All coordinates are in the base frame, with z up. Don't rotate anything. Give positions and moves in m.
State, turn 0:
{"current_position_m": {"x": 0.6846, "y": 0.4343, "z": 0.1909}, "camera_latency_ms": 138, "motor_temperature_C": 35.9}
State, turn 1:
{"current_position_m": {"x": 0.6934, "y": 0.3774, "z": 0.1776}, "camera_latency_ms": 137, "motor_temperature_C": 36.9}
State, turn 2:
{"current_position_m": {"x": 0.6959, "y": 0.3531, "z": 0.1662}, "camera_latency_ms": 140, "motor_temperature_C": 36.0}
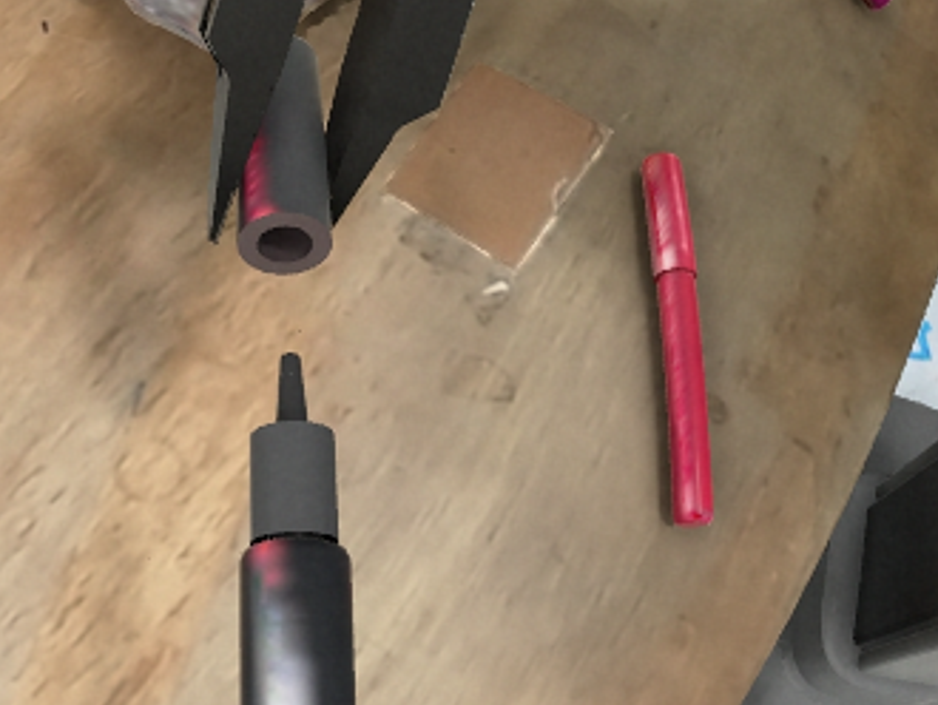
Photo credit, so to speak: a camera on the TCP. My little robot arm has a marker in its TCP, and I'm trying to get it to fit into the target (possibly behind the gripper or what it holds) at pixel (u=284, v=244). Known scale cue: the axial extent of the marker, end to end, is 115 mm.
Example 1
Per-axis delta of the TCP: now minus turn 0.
{"x": 0.0113, "y": -0.0812, "z": -0.0247}
